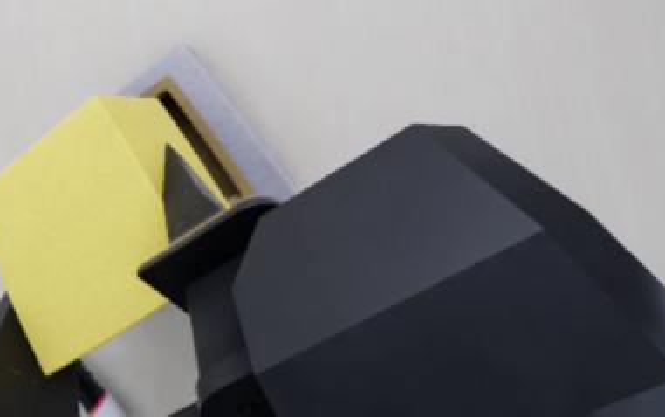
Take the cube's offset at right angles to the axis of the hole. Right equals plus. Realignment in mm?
1 mm
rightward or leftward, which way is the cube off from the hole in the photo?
leftward
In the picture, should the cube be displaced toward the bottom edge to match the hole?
No
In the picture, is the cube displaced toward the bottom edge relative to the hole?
Yes
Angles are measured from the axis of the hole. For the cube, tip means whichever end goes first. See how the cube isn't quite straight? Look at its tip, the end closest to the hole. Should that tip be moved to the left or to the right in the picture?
Left
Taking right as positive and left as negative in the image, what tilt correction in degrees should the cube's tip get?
-4°
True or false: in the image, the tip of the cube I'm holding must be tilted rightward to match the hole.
False
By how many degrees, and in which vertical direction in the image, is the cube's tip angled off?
3° down
